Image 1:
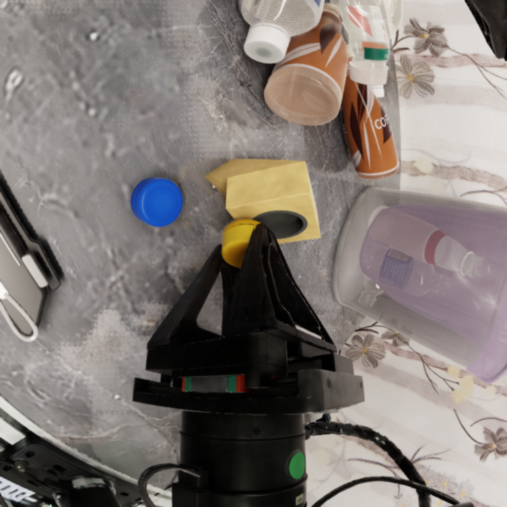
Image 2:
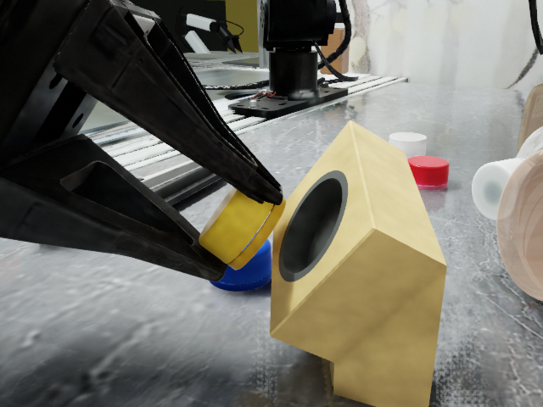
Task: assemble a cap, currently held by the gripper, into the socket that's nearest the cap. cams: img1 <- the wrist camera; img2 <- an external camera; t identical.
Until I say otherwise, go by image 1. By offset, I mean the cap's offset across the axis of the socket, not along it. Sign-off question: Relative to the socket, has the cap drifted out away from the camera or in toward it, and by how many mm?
In toward the camera, 3.4 mm
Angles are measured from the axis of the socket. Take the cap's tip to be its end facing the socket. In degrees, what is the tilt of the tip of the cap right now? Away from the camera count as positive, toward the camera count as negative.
+12°
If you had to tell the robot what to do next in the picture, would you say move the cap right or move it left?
I'd say move it right.
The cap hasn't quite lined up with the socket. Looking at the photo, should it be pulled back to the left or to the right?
It should be pulled back to the right.
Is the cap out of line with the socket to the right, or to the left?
left
